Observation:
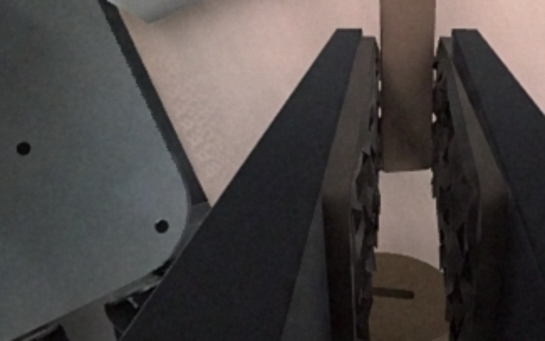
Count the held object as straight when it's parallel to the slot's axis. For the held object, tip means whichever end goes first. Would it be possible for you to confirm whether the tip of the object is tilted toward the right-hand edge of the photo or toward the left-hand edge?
It is tilted toward the right-hand edge.
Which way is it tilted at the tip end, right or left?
right
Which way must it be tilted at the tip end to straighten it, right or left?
left
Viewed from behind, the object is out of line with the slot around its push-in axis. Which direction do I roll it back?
Clockwise
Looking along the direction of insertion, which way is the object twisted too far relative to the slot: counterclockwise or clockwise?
counterclockwise
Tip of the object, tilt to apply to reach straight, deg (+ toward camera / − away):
2.3°
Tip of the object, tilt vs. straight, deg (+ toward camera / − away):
-2.3°
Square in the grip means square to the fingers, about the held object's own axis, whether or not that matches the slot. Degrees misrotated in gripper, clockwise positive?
-8.4°
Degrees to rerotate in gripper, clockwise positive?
+8.4°
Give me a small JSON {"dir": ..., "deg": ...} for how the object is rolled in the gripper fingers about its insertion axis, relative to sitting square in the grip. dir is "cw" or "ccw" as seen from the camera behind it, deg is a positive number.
{"dir": "ccw", "deg": 8.4}
